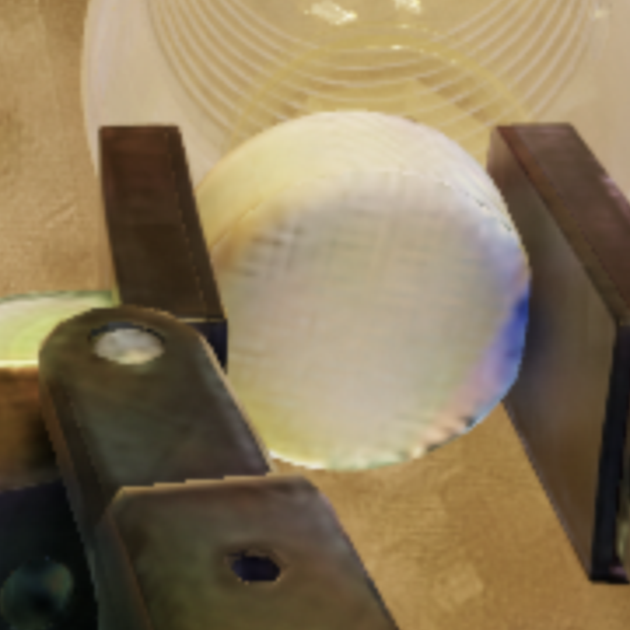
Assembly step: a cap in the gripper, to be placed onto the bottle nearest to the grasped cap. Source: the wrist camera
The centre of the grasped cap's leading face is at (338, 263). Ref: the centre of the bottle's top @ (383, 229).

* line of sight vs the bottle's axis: 20°
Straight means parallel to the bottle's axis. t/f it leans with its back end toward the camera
false
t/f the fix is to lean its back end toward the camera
true
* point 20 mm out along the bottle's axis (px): (387, 317)
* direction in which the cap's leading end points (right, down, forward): [0.00, -0.41, 0.91]
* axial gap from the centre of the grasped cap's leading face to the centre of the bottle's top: 0.6 cm
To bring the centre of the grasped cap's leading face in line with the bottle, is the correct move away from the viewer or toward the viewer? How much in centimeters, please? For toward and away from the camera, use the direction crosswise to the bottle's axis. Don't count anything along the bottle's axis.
0.1 cm toward
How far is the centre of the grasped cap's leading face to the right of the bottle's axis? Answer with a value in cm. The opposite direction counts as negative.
-0.4
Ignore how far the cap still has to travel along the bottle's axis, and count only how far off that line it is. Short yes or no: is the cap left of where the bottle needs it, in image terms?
Yes
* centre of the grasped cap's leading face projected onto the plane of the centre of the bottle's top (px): (338, 237)
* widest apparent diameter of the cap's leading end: 348 px
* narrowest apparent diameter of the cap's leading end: 294 px
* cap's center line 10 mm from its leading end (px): (359, 326)
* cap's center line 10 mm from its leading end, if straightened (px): (338, 308)
